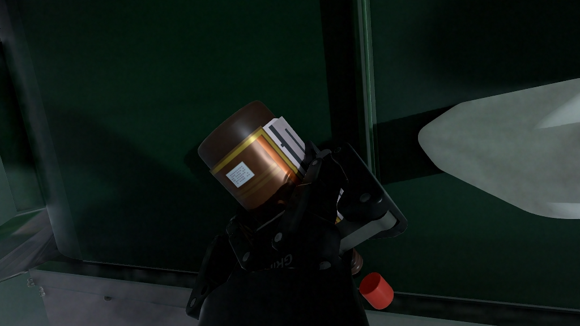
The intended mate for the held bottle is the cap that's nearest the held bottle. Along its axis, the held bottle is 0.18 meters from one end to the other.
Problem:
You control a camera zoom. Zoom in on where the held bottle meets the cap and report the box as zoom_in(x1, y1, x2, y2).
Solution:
zoom_in(320, 226, 420, 326)
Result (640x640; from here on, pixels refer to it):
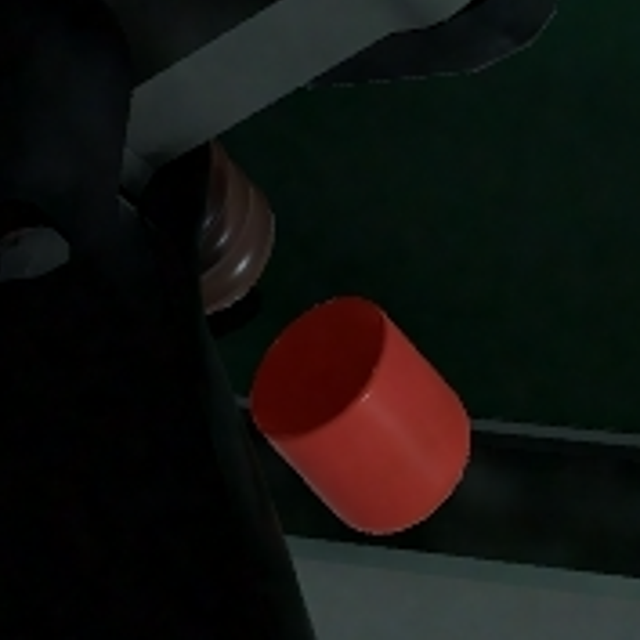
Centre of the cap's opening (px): [316, 364]
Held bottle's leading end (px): [212, 251]
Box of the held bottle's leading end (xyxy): [149, 187, 278, 321]
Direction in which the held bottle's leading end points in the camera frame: [0.64, 0.74, 0.19]
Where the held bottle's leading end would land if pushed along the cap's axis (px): [337, 391]
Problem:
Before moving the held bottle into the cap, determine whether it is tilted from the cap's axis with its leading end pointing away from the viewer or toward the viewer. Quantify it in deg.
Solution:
14° away
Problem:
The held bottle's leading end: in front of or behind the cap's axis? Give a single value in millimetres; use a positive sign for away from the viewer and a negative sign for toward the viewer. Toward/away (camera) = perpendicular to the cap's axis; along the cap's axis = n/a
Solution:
-8.8
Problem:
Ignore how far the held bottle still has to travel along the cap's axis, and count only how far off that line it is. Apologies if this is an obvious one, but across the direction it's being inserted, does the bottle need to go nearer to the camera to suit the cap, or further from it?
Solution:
further
